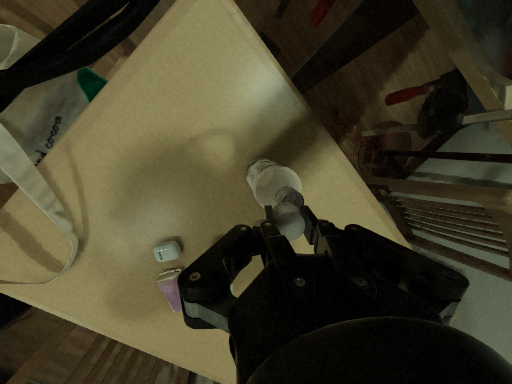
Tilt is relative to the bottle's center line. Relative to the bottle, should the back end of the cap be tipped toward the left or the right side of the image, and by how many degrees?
Toward the right side, 8.4 degrees

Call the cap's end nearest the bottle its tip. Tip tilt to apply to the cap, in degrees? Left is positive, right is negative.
+8.4°

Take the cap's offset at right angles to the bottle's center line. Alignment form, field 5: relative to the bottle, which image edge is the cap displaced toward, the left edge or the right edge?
Left edge

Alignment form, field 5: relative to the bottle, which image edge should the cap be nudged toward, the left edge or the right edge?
Right edge

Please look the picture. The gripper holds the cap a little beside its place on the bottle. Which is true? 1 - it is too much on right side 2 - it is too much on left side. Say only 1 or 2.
2

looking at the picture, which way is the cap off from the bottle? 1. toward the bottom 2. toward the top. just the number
1

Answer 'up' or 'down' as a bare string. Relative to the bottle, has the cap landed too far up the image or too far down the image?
down

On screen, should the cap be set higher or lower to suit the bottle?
higher
